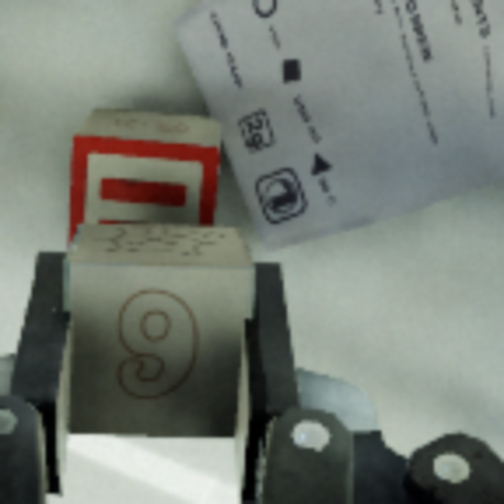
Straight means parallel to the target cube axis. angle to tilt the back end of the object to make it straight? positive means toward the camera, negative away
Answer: -6.4°
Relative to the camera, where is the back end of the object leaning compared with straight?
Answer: Toward the camera
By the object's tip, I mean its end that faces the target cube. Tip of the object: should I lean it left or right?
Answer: Right.
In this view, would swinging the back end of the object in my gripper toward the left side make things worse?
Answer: No
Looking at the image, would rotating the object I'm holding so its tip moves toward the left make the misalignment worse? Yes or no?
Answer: Yes
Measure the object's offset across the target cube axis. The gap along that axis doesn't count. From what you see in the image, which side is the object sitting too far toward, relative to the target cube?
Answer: The right
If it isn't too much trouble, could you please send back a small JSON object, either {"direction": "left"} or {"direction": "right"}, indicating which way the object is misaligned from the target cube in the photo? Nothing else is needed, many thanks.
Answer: {"direction": "right"}
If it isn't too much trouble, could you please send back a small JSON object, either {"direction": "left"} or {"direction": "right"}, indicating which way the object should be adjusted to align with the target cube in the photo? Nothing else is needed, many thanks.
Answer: {"direction": "left"}
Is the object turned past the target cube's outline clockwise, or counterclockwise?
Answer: counterclockwise
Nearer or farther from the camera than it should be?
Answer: farther
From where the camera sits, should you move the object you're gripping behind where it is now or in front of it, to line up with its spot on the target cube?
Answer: In front
